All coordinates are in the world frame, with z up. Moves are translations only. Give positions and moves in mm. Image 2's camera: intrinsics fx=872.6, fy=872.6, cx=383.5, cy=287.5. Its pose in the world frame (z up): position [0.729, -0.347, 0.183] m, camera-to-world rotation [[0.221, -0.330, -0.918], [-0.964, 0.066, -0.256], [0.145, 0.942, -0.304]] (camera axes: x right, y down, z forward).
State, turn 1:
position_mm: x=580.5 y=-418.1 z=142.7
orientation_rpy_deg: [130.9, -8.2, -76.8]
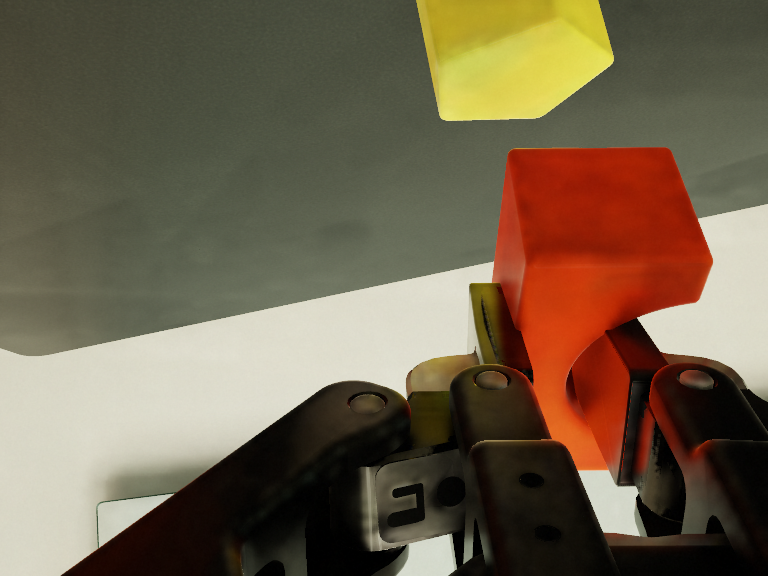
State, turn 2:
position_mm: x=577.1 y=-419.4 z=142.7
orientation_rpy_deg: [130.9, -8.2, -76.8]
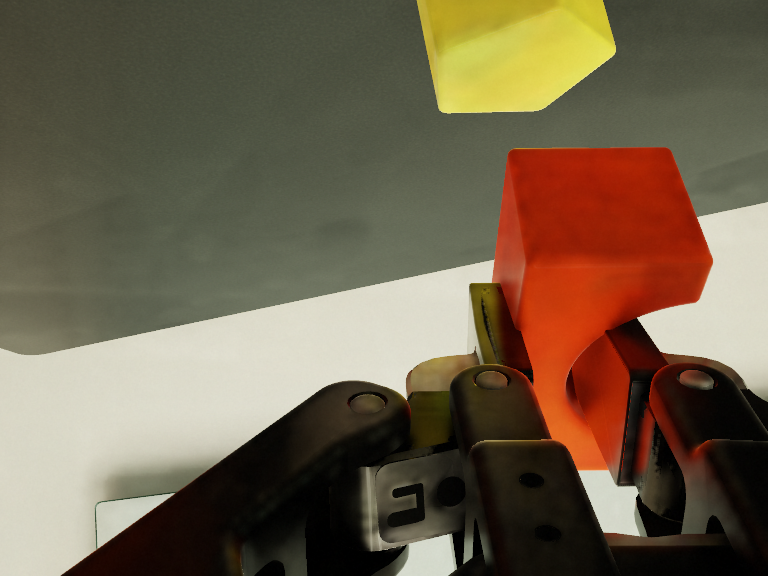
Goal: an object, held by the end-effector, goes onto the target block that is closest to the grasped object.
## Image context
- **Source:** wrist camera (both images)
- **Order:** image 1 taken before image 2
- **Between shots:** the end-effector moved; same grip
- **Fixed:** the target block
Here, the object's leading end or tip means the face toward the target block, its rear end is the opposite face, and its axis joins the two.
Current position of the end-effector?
x=577.1 y=-419.4 z=142.7

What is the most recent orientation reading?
[130.9, -8.2, -76.8]

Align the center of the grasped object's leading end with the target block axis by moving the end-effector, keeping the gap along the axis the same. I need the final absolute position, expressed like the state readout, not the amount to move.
x=579.8 y=-417.7 z=142.7

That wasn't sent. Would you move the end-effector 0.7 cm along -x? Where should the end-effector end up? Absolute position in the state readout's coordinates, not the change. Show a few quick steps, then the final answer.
Now at x=577.1 y=-419.4 z=142.7
Move by x=-7.0 y=0.0 z=0.0
x: 577.1 - 7.0 = 570.1
y: -419.4 + 0.0 = -419.4
z: 142.7 + 0.0 = 142.7
=> x=570.1 y=-419.4 z=142.7

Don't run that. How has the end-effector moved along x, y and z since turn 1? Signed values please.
x=-3.4 y=-1.3 z=0.0
